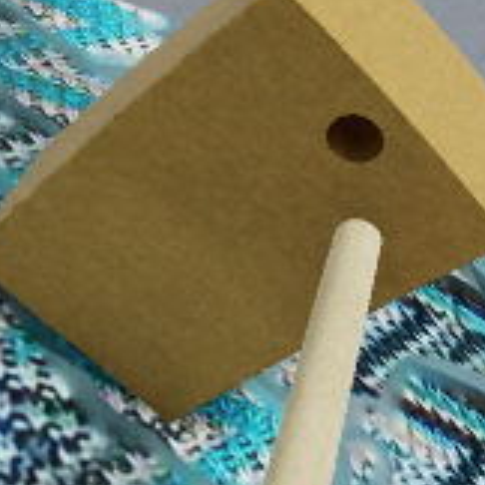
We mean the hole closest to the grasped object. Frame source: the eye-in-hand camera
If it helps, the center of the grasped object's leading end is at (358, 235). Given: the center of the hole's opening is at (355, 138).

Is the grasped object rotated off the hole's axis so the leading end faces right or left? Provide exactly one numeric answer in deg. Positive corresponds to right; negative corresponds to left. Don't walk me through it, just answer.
-1
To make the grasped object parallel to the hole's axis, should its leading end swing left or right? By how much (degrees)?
right, 1°
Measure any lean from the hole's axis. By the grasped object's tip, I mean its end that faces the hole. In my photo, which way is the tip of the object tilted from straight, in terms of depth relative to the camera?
Away from the camera
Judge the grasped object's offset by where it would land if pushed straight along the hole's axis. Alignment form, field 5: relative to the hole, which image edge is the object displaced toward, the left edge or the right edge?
Right edge
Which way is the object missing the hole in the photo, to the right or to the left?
It's missing it to the right.
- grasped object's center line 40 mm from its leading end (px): (308, 437)
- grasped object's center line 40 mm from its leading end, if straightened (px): (295, 448)
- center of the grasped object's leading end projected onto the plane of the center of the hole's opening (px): (385, 147)
